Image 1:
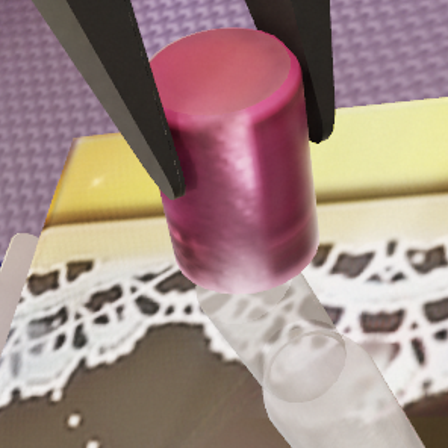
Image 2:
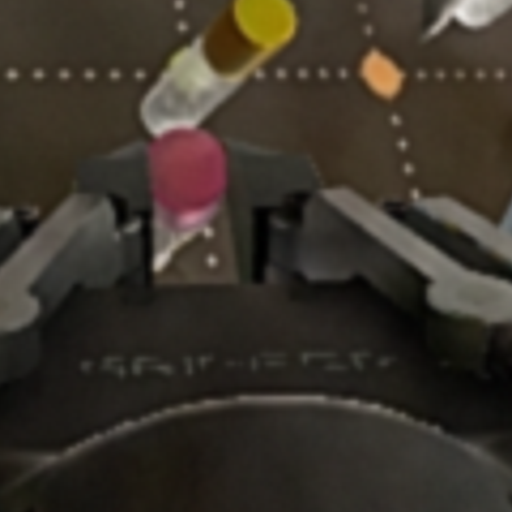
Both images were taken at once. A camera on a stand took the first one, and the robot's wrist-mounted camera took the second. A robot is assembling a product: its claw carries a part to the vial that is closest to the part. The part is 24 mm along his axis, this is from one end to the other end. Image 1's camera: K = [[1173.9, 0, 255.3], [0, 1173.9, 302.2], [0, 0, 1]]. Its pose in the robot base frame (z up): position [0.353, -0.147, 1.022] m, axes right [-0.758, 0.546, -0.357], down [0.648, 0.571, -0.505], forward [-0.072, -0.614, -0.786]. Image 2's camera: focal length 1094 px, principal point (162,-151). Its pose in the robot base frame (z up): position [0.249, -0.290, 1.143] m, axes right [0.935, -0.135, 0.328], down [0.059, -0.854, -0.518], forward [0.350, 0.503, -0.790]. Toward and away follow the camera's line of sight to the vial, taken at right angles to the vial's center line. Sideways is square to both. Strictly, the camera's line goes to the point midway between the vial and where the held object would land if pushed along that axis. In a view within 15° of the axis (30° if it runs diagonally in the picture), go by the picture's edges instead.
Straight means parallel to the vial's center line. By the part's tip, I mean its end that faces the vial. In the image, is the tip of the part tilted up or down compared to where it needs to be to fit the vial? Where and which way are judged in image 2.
up

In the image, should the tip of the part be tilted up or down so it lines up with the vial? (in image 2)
down

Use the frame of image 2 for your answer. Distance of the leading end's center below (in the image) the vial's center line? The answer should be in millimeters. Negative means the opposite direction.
-1

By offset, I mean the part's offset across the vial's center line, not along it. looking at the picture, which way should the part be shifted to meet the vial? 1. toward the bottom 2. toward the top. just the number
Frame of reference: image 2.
1
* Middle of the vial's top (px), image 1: (244,278)
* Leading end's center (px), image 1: (246,242)
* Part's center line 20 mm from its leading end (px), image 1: (222,99)
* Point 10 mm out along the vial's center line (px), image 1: (211,231)
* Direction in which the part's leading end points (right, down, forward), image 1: [0.12, 0.70, 0.71]
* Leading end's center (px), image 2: (181,193)
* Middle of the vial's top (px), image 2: (182,206)
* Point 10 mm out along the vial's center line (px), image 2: (199,193)
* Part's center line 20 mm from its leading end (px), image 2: (185,171)
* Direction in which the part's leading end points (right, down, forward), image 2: [-0.03, 0.49, 0.87]
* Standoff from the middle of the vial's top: 6 mm
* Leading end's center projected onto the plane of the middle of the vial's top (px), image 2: (171,200)
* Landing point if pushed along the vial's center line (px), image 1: (265,270)
